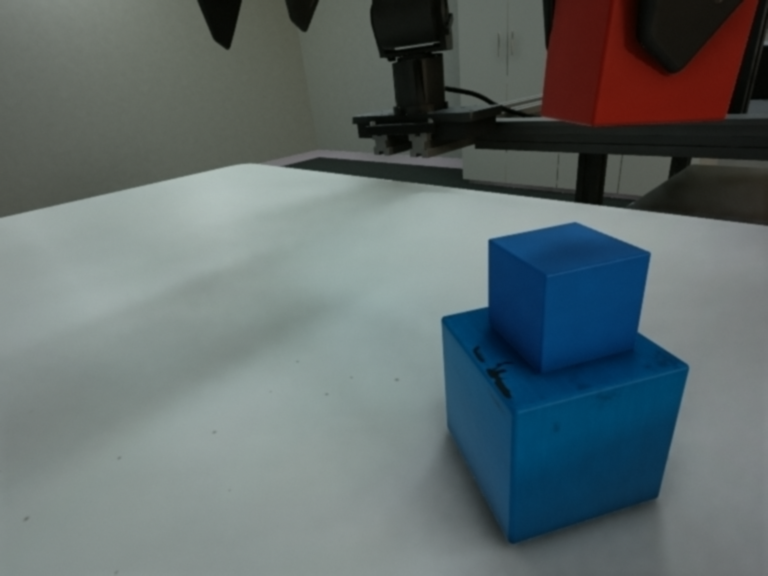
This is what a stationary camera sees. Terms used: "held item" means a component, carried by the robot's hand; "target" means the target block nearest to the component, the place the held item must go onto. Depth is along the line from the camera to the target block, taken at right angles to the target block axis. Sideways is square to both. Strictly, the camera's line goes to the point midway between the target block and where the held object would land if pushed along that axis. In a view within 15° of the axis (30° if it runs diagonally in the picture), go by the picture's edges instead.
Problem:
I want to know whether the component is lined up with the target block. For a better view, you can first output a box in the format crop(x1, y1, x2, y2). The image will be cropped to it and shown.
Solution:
crop(308, 0, 768, 460)
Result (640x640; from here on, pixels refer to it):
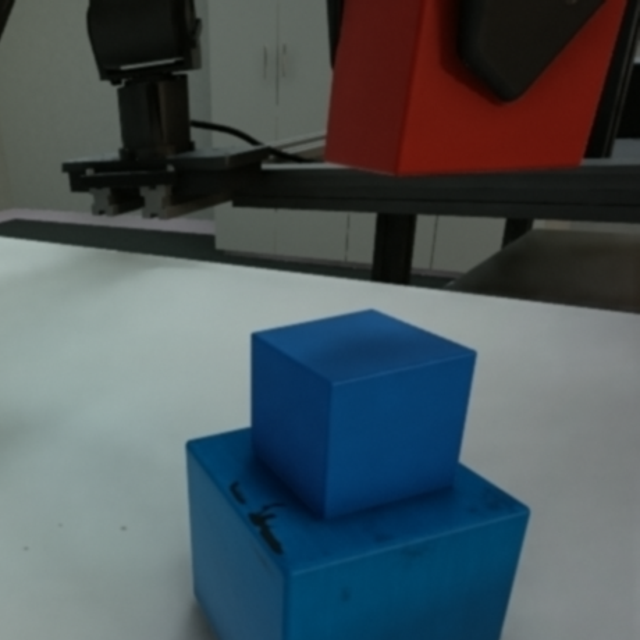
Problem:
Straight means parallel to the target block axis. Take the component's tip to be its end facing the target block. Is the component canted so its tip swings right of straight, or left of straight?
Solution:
Left
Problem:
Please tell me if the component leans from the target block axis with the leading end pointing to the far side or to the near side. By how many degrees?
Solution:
Near side, 2°
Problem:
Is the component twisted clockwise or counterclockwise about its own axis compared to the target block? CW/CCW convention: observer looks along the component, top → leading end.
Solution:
Clockwise
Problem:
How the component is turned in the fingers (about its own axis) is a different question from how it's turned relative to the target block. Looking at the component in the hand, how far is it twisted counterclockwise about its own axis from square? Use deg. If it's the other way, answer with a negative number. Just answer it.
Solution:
-10
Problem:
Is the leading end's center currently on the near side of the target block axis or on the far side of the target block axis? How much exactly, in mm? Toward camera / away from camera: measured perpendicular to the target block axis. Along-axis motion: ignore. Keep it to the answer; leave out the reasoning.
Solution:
Far side, 6.1 mm
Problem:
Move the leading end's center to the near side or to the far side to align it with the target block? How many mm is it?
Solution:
Near side, 6.1 mm
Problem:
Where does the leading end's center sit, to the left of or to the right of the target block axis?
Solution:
Right
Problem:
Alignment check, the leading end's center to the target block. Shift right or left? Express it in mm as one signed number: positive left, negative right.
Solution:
10.7
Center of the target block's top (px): (354, 339)
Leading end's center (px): (436, 164)
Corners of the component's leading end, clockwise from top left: (321, 162), (469, 155), (582, 167), (394, 176)
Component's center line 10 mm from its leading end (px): (448, 100)
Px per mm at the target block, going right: 5.6
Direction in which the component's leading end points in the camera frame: [0.04, 0.90, 0.43]
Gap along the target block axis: 30.2 mm
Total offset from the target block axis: 12.4 mm
